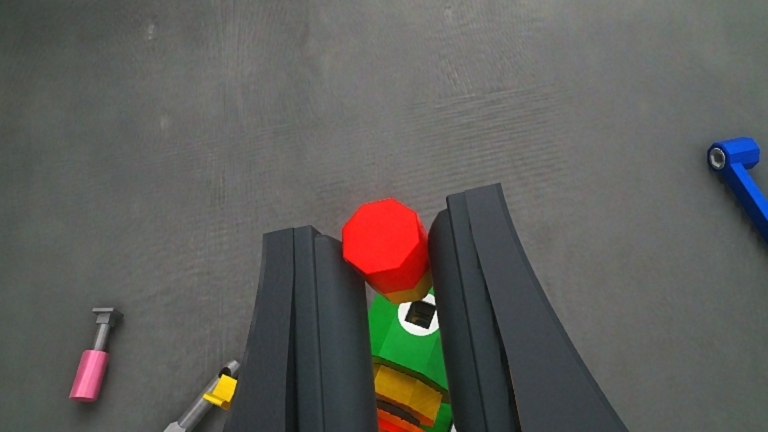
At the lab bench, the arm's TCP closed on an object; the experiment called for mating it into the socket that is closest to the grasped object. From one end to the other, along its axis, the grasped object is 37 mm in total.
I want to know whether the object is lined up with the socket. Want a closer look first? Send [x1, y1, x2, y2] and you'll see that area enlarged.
[350, 220, 470, 340]
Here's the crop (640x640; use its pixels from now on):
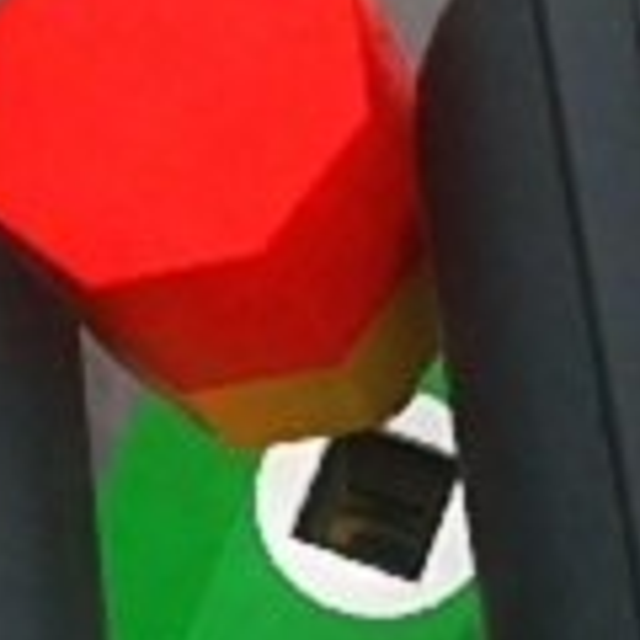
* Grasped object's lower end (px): [379, 389]
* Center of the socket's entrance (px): [377, 497]
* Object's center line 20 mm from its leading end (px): [273, 242]
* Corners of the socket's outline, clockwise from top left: [342, 421], [457, 464], [414, 576], [297, 531]
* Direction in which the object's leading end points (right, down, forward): [0.29, 0.45, 0.85]
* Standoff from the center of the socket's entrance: 14.0 mm
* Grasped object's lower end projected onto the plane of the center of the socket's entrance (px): [377, 489]
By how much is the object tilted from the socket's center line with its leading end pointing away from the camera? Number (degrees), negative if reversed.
4.1
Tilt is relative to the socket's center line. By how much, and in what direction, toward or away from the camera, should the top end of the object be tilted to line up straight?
4.1° away from the camera
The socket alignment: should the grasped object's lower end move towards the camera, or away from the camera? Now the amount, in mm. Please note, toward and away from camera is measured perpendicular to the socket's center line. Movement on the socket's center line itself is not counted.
0.5 mm towards
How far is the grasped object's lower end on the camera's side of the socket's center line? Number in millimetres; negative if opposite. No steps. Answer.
-0.5
